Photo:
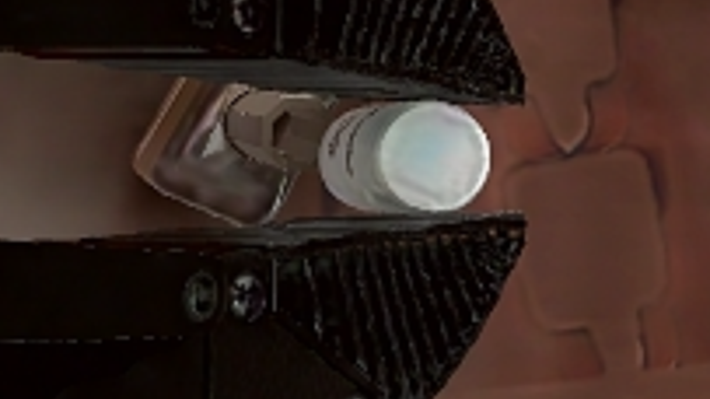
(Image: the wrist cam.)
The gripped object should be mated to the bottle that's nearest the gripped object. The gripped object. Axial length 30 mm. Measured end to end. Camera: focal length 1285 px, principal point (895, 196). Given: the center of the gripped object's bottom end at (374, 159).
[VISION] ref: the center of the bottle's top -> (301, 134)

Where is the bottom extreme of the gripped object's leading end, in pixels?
(378, 211)
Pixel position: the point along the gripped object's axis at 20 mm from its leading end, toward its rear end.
(413, 158)
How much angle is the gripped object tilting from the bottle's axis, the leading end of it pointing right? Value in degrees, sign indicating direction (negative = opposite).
0.2
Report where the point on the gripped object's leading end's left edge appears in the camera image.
(318, 162)
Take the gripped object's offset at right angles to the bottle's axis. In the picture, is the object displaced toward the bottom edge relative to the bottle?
Yes
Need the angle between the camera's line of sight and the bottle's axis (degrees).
13.1 deg
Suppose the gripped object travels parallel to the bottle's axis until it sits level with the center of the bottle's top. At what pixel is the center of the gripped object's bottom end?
(352, 152)
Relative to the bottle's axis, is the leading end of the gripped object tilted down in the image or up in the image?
down
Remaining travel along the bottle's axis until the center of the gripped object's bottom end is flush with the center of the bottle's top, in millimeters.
Unclear when looking along the axis: probably 0 to 23 mm. A look from the side would settle it.
